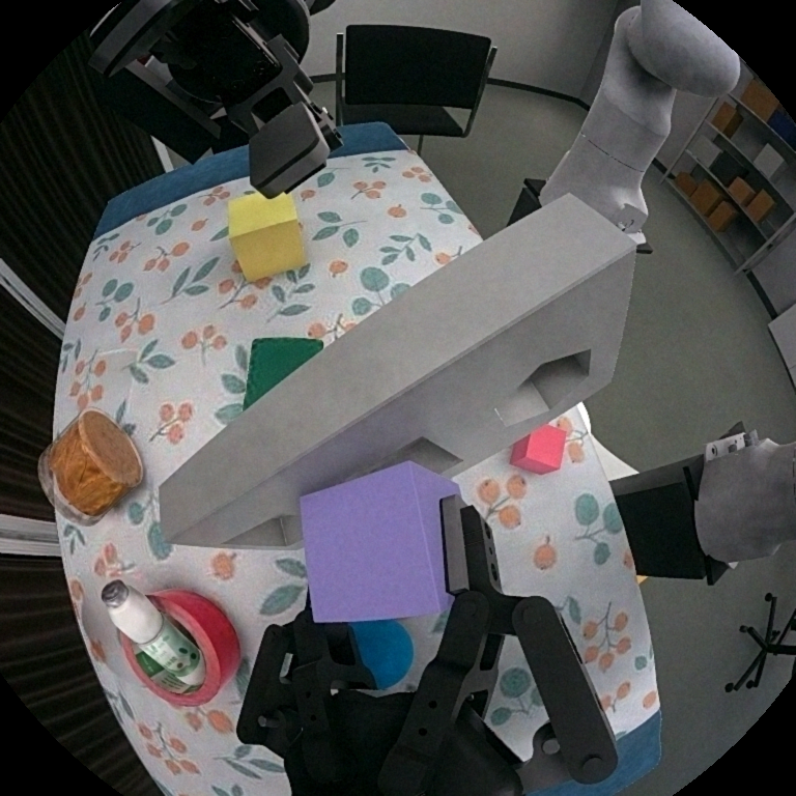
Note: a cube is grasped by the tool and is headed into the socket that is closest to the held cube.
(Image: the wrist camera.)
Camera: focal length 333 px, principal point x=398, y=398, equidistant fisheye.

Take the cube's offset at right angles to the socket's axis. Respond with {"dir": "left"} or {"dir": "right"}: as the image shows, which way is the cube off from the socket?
{"dir": "left"}
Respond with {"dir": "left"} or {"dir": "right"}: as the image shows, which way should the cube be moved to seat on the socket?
{"dir": "right"}
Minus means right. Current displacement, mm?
7 mm
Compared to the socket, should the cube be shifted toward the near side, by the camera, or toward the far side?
Toward the far side, 4 mm.
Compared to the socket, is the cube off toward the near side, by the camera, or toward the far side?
Toward the near side, 4 mm.
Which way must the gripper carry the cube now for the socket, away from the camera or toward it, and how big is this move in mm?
Away from the camera, 4 mm.
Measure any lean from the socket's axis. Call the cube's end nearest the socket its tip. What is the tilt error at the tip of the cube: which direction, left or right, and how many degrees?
Right, 9.7°
